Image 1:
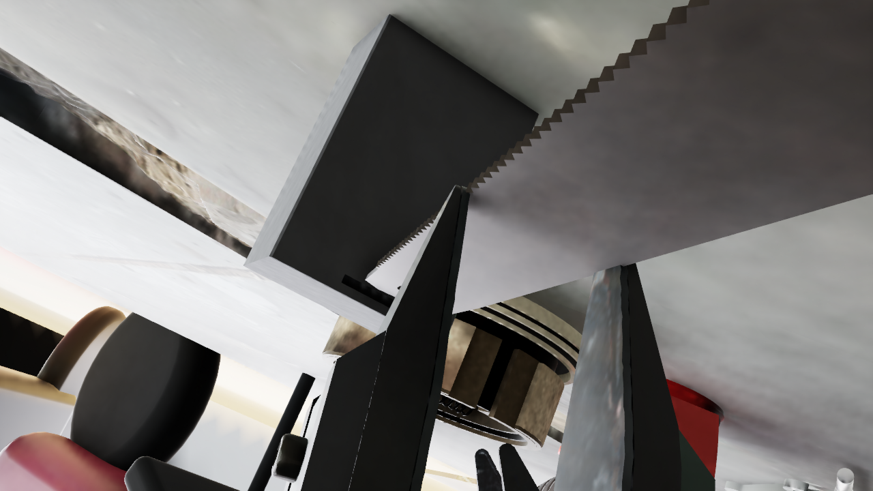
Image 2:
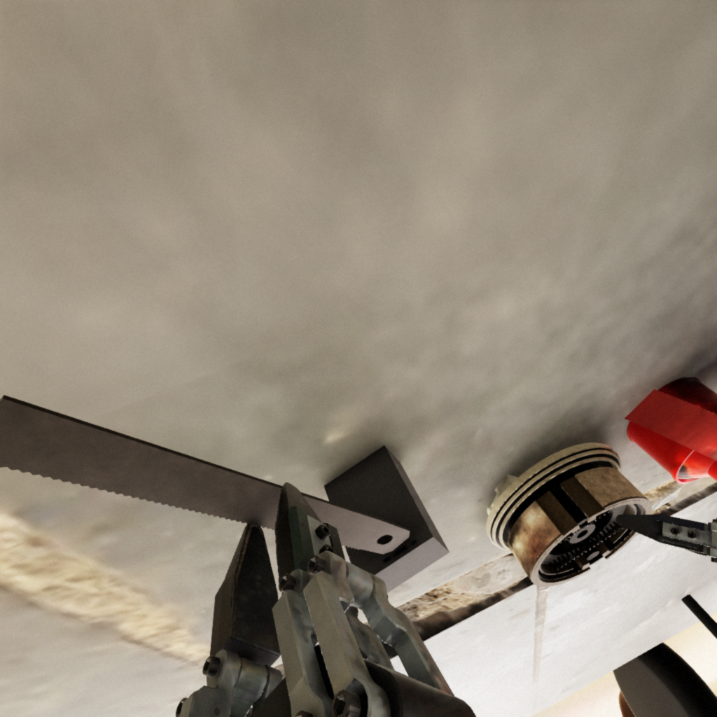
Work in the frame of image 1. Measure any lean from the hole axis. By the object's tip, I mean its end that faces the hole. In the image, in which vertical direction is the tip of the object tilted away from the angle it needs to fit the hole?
Down
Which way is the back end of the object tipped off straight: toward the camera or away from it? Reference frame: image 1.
The back end is tipped toward the camera.
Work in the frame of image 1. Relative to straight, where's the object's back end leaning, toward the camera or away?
It's leaning toward the camera.
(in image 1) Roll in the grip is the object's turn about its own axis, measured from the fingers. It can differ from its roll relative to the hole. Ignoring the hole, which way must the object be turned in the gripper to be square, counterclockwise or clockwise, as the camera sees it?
It must be turned counterclockwise in the gripper.
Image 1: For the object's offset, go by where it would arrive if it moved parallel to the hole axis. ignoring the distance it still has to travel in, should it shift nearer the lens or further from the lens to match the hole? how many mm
nearer the lens, 4.1 mm
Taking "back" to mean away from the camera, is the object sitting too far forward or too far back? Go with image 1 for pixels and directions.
too far back
